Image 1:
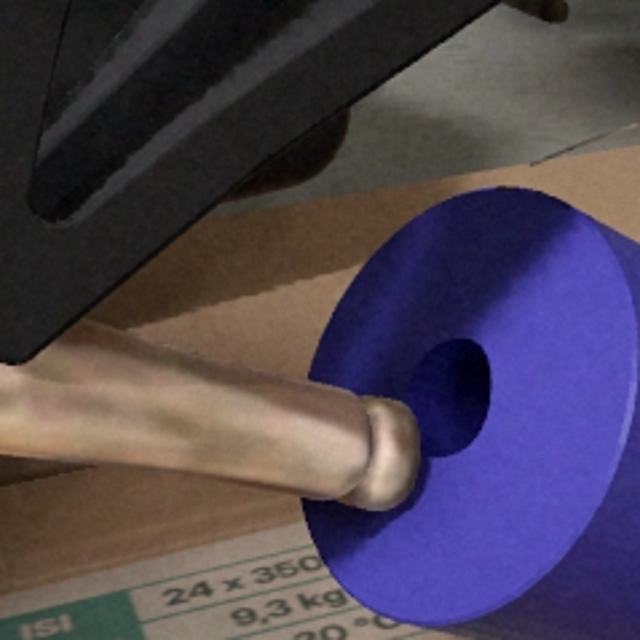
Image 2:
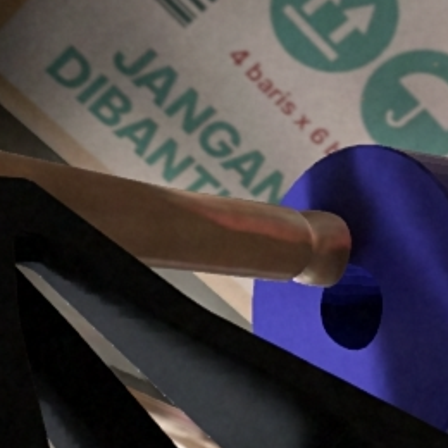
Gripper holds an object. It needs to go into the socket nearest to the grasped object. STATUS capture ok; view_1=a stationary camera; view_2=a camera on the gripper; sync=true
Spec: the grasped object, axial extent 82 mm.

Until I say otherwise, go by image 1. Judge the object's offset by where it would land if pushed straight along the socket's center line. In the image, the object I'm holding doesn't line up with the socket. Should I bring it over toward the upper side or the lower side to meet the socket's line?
upper
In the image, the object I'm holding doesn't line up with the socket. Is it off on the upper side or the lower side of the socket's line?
lower
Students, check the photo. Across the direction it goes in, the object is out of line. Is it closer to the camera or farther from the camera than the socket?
Farther
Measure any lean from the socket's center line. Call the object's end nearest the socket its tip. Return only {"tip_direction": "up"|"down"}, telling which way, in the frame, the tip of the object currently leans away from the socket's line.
{"tip_direction": "up"}
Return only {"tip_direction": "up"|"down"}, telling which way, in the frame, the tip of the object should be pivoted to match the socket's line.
{"tip_direction": "down"}
